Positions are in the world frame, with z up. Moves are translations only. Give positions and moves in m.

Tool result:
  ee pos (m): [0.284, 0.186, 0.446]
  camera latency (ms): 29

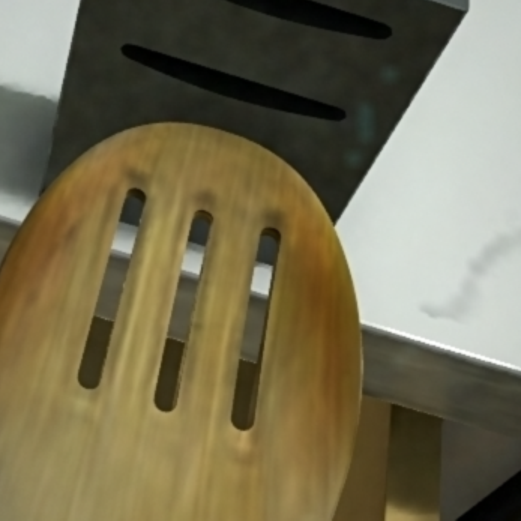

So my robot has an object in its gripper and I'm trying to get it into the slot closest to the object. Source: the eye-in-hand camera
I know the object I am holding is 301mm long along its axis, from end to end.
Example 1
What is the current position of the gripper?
[0.284, 0.186, 0.446]
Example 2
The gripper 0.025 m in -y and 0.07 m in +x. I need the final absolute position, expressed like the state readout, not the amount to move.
[0.354, 0.161, 0.446]
